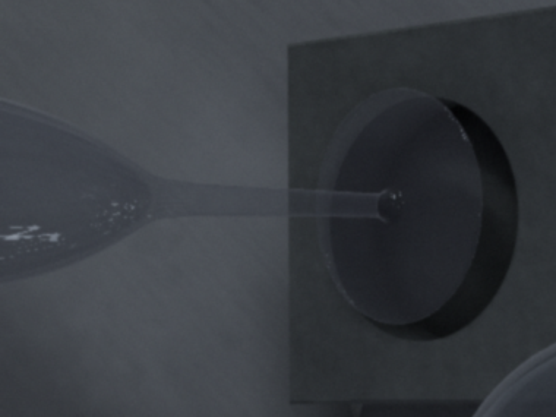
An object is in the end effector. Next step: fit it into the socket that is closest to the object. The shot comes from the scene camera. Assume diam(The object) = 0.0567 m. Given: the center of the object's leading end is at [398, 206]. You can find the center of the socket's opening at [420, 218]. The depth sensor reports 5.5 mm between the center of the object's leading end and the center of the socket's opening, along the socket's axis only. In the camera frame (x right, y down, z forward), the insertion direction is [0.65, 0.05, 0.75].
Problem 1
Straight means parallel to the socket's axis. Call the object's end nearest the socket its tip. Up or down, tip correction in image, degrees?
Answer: Down 2.3°
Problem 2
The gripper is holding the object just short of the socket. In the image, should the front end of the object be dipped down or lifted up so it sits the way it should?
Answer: down
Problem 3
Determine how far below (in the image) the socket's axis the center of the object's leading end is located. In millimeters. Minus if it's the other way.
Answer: -3
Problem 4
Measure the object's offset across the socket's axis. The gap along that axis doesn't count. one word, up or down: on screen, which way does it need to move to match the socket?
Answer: down
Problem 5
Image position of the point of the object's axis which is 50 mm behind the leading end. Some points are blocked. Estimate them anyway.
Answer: [240, 201]
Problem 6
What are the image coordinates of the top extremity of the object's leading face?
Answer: [405, 88]
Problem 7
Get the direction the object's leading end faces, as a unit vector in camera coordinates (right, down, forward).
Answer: [0.72, 0.02, 0.69]
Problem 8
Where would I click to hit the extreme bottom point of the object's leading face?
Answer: [392, 323]
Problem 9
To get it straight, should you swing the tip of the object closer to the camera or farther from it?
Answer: farther
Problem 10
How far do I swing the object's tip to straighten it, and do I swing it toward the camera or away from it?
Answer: 5.3°, away from the camera
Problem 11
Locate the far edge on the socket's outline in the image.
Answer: [330, 210]
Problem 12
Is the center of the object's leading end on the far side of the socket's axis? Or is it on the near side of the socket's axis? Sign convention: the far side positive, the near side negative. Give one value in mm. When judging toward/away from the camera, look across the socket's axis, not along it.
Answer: 3
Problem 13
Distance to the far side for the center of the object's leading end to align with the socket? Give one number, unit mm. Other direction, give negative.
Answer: -3
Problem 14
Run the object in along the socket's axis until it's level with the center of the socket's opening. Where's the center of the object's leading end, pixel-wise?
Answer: [413, 207]
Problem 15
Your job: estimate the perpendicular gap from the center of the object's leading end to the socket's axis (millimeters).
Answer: 4 mm
